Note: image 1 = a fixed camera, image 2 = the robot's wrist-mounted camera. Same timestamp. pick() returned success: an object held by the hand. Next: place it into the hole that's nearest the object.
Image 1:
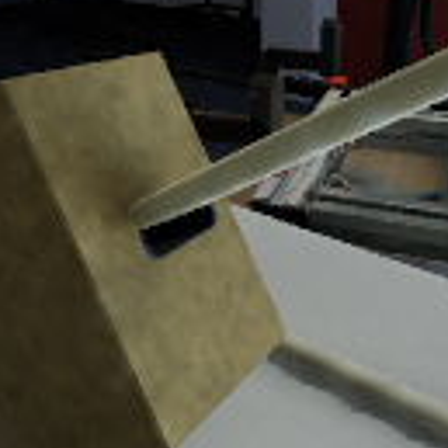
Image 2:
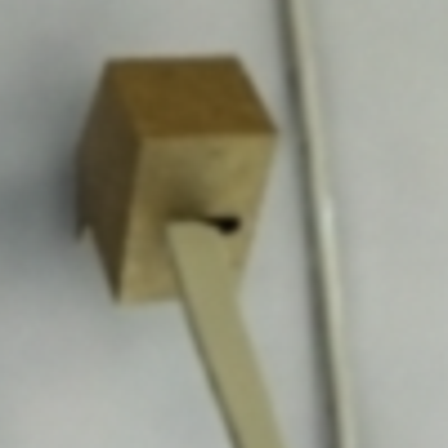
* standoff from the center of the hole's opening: 2 mm
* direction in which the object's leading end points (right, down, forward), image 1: [-0.65, 0.34, 0.68]
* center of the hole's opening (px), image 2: x=206, y=226
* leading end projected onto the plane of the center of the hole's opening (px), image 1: x=146, y=215
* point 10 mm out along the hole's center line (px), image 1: x=234, y=203

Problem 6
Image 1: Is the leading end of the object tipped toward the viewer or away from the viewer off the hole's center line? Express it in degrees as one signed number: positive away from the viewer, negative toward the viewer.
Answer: +7

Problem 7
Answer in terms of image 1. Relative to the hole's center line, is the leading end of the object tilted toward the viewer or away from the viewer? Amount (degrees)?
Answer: away, 7°
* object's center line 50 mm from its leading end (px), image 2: x=232, y=402

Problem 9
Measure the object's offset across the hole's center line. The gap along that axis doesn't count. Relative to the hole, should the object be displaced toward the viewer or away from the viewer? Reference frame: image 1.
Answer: Away from the viewer

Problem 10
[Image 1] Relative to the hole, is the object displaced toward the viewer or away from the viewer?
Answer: Toward the viewer

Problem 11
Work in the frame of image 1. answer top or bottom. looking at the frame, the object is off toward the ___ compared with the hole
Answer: top

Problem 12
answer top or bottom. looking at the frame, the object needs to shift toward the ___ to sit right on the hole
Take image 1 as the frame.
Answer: bottom

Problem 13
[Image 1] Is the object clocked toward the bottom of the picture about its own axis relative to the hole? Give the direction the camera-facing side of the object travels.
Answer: no
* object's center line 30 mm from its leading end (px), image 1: x=336, y=126
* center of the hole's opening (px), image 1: x=180, y=223
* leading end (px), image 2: x=187, y=224
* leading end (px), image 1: x=157, y=210
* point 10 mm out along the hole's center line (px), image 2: x=219, y=258
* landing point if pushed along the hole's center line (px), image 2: x=185, y=217

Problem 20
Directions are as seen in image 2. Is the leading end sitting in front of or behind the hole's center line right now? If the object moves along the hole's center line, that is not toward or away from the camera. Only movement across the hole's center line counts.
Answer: in front

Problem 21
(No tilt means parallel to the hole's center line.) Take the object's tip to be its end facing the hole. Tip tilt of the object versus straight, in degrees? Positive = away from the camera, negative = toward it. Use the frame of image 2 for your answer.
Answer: +5°

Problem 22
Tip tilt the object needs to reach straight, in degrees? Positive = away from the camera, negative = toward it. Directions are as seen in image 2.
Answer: -5°
